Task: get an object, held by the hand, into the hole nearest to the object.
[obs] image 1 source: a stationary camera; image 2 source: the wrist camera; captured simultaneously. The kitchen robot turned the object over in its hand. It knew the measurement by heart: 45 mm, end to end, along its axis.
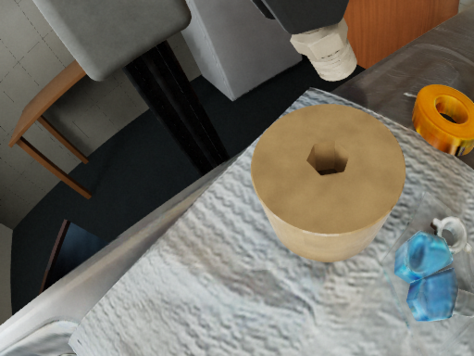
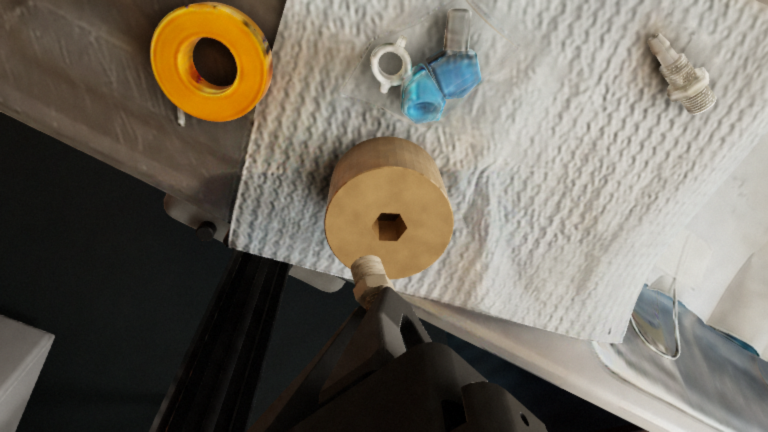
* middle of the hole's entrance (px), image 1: [328, 157]
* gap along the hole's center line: 33.9 mm
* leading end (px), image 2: [365, 264]
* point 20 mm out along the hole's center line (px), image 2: [391, 249]
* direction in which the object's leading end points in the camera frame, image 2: [-0.28, -0.68, 0.68]
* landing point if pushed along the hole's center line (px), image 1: [337, 136]
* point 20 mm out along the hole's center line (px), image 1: [328, 120]
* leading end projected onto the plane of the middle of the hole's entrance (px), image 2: [365, 225]
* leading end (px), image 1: [337, 66]
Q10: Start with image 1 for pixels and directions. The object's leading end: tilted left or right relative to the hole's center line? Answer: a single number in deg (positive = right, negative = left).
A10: 19
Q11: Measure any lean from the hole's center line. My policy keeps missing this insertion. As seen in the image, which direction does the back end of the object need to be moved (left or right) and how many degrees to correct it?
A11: Right, 19 degrees
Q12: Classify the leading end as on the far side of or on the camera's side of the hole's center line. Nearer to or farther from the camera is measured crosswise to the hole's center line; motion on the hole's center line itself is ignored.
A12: far side
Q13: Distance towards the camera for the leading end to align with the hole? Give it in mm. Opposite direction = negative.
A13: 10.8
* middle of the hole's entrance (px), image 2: [389, 227]
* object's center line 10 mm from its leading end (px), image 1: [325, 43]
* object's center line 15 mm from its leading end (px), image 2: [375, 293]
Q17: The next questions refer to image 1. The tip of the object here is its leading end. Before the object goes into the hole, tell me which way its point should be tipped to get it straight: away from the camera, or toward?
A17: Toward
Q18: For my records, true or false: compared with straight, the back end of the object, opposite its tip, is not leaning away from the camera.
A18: True
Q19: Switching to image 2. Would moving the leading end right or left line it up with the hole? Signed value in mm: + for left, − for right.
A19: -11.2
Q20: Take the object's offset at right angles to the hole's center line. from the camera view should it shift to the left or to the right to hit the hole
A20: to the right
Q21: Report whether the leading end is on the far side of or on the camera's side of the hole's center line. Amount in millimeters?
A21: camera's side, 1.6 mm
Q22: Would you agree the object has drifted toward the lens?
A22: Yes
